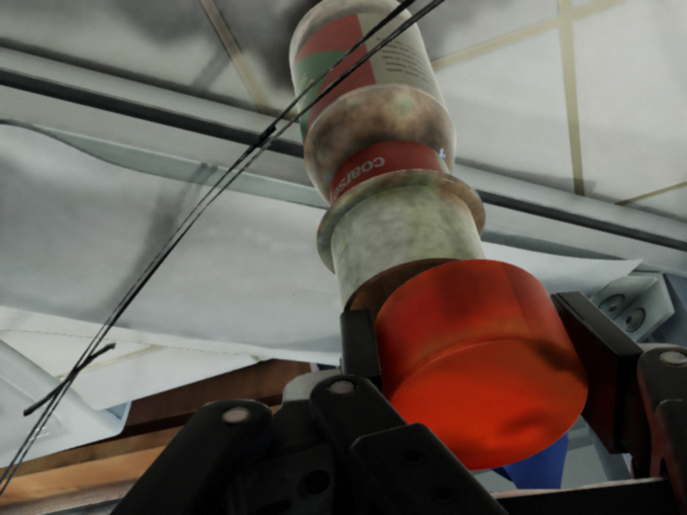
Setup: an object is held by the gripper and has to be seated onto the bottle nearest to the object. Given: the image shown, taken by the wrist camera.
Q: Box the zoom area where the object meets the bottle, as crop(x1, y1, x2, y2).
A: crop(220, 130, 590, 500)
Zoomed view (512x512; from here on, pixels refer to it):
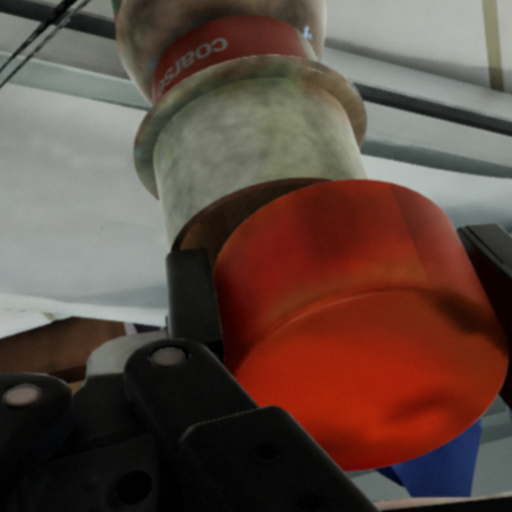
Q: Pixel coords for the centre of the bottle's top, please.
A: (276, 247)
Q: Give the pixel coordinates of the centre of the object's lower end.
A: (334, 276)
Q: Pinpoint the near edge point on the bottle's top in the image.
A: (256, 183)
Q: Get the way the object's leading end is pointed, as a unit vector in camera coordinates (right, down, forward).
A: [-0.08, -0.62, 0.78]
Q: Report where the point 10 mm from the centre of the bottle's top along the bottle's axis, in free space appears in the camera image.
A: (288, 295)
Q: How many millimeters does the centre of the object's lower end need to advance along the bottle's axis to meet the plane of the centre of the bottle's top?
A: 7.5 mm
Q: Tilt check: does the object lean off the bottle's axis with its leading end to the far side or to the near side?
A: far side
